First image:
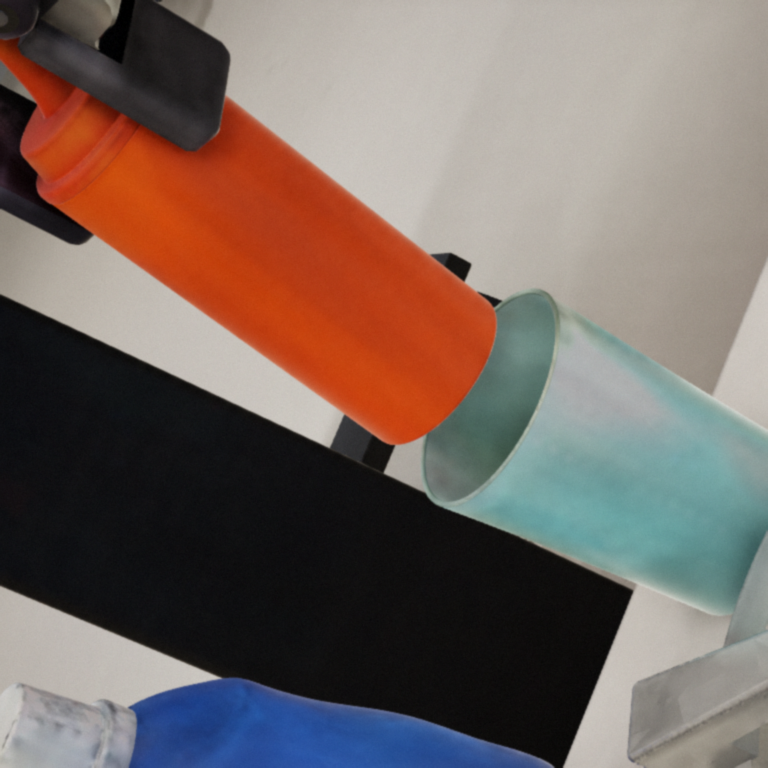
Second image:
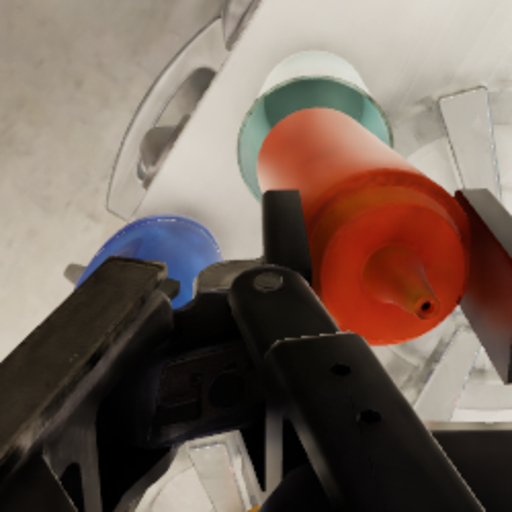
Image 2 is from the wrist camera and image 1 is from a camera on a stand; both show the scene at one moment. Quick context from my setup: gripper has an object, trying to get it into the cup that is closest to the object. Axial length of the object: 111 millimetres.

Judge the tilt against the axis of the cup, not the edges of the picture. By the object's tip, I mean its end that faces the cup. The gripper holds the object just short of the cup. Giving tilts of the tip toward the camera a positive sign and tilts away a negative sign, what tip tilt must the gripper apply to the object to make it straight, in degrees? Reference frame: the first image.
+2.8°

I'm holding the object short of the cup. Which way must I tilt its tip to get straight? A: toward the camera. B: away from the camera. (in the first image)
A

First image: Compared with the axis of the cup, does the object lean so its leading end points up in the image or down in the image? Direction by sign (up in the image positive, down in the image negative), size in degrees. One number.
-9.3
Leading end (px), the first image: [437, 372]
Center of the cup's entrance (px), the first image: [487, 396]
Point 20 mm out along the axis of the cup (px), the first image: [402, 353]
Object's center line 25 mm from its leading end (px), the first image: [342, 301]
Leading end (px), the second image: [315, 166]
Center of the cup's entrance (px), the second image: [314, 152]
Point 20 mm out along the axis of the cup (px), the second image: [315, 173]
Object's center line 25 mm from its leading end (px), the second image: [330, 186]
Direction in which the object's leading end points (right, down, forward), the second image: [-0.03, -0.23, 0.97]
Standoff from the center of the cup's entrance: 12 mm
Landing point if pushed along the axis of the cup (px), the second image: [315, 154]
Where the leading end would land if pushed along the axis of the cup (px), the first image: [487, 397]
